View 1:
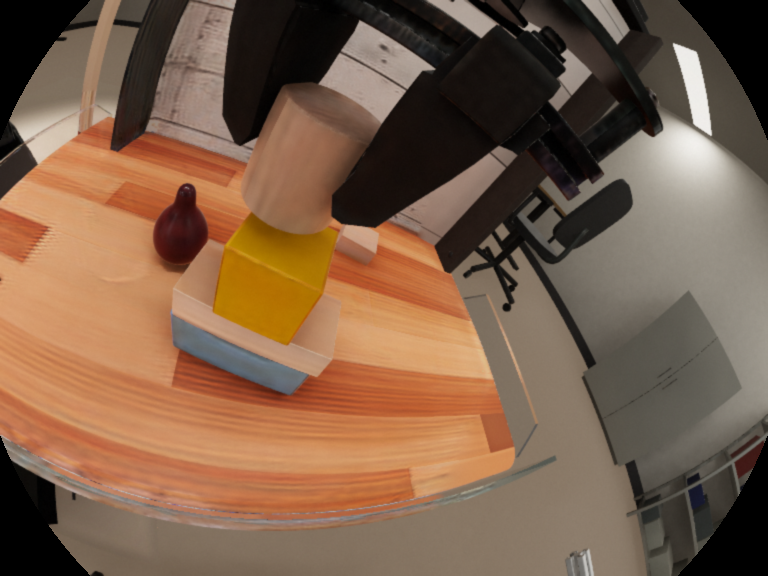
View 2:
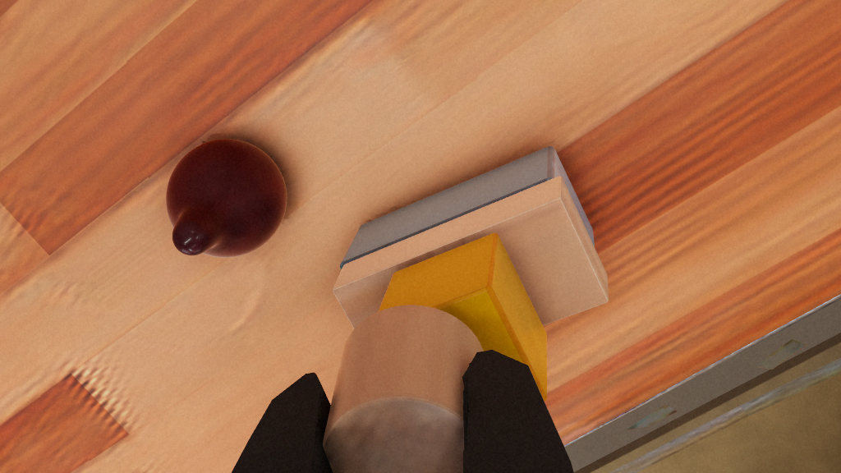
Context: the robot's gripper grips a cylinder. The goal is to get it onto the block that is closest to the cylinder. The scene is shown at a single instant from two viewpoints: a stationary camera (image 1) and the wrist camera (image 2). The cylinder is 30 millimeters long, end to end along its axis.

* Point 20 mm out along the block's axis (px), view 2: (448,421)
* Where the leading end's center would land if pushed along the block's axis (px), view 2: (418,348)

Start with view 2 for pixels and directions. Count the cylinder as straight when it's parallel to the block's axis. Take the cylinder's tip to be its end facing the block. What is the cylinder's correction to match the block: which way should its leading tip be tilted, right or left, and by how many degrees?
Right, 5.2 degrees

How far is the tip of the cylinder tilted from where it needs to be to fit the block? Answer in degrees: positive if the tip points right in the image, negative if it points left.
-5.2°
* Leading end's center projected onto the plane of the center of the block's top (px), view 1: (279,215)
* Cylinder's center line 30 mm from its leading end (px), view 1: (340,108)
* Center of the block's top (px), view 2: (458,367)

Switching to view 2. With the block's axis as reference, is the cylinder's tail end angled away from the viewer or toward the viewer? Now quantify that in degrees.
Away, 3.4°
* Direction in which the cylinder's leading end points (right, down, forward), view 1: [-0.57, 0.52, 0.63]

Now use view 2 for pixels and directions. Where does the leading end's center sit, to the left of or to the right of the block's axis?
Left
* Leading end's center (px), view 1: (288,197)
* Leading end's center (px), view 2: (413,365)
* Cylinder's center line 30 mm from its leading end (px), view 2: (404,465)

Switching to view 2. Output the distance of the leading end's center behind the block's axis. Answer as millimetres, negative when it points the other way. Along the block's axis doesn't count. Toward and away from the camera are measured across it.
-2.4

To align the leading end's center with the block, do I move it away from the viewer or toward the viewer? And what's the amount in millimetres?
Away, 2.4 mm
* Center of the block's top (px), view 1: (289,237)
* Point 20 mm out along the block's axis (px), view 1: (320,179)
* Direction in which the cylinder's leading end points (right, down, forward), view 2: [0.05, -0.46, 0.89]
